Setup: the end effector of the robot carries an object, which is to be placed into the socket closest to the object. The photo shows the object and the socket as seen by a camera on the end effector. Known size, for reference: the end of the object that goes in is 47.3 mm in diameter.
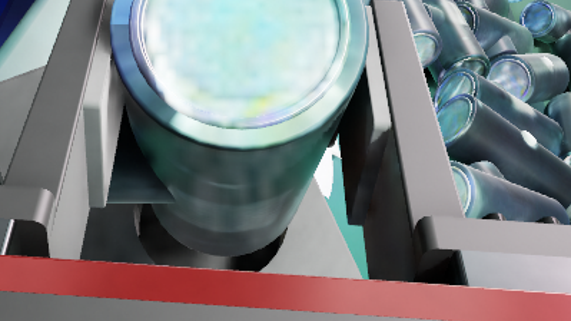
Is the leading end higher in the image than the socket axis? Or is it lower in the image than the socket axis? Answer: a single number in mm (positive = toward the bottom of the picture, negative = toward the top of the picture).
-7.0

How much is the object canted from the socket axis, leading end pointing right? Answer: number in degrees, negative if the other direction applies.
+1

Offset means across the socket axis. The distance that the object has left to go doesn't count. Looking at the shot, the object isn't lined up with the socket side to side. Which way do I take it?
Left

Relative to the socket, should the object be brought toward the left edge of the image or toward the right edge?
It should be brought toward the left edge.

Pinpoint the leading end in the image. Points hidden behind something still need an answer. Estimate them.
(225, 180)

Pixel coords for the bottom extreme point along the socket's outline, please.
(211, 287)

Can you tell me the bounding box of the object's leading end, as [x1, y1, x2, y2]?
[147, 107, 302, 257]

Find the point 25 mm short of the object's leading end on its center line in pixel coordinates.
(227, 156)

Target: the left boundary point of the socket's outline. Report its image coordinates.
(133, 208)

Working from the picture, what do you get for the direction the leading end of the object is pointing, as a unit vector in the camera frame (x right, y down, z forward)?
[-0.03, 0.33, 0.94]

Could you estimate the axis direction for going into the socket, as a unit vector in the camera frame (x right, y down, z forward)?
[-0.04, 0.33, 0.94]

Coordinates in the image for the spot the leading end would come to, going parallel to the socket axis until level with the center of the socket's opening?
(224, 187)

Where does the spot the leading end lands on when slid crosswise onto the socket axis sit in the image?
(212, 202)
